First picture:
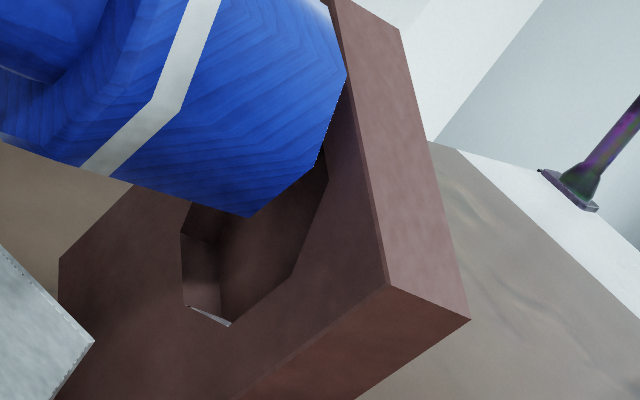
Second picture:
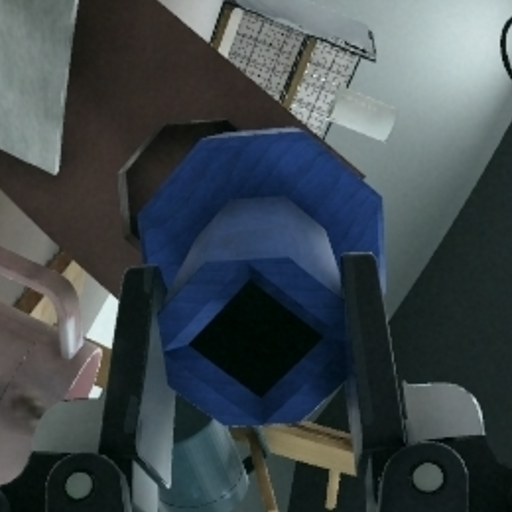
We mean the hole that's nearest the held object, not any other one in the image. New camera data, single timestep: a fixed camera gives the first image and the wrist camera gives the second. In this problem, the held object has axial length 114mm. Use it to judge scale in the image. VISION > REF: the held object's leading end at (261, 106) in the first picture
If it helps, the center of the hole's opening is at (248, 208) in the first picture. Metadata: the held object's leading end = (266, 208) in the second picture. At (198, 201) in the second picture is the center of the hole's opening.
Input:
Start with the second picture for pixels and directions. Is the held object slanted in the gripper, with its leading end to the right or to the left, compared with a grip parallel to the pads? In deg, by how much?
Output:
0 deg
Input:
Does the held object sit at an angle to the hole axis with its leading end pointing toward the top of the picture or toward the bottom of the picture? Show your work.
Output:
Leading end at (266, 208)
50 mm back along its center line: (263, 247)
If it were straight, that would be at (268, 228)
The difference has a component of 19.1 px toward the bottom of the picture
At about 3.45 px/mm, that's 19.1 / 3.45 = 5.5 mm
Its back end leans asin(5.5 / 50) = 6° that way, so its leading end points toward the top of the picture
Final answer: Up
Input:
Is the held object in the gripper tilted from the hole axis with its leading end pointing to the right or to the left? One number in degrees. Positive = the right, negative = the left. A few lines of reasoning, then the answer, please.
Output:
Leading end at (266, 208)
50 mm back along its center line: (263, 247)
If it were straight, that would be at (268, 228)
The difference has a component of 5.0 px to the left
At about 3.53 px/mm, that's 5.0 / 3.53 = 1.4 mm
Its back end leans asin(1.4 / 50) = 2° that way, so its leading end points to the right
Final answer: 2
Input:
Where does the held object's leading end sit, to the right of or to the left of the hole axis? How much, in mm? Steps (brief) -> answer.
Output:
Leading end at (266, 208), hole at (198, 201)
Gap along the axis ≈ 10.4 mm
Pushed straight in, it lands at (266, 205)
Its miss has a component of 68.0 px to the right
Scale that way ≈ 2.57 px/mm
Offset = 68.0 / 2.57 = 26.5 mm
Final answer: Right, 26.5 mm
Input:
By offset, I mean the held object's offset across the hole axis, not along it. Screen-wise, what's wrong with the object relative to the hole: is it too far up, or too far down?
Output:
It's too far down on the screen.
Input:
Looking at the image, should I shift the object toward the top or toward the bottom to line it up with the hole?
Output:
Shift it toward the top of the image.
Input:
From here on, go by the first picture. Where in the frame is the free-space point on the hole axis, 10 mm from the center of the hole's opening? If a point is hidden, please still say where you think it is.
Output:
(219, 195)
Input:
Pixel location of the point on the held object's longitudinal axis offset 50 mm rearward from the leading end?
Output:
(108, 33)
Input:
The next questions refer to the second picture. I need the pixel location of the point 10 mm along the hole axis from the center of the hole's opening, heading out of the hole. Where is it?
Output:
(195, 203)
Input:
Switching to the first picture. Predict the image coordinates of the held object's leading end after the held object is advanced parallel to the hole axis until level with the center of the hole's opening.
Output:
(291, 121)
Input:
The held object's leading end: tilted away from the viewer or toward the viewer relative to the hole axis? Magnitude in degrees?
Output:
Away, 6 deg
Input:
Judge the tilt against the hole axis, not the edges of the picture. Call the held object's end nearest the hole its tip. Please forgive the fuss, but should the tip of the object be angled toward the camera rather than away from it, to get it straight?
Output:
Yes
